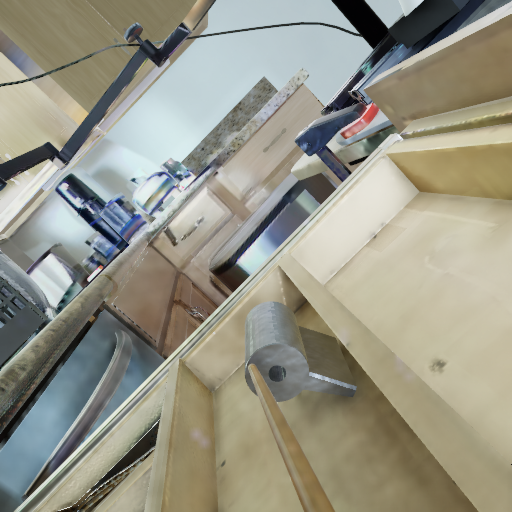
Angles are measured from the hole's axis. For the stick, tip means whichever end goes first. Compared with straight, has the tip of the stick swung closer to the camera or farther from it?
farther
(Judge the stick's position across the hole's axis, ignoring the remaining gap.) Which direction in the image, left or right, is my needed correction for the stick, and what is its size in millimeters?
Right, 9.7 mm
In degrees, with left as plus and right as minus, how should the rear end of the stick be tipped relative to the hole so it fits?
+10°
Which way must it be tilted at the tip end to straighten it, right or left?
right
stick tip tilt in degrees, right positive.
-10
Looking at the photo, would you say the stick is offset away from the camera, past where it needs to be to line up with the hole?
No
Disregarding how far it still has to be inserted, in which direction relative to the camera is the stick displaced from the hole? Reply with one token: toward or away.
toward
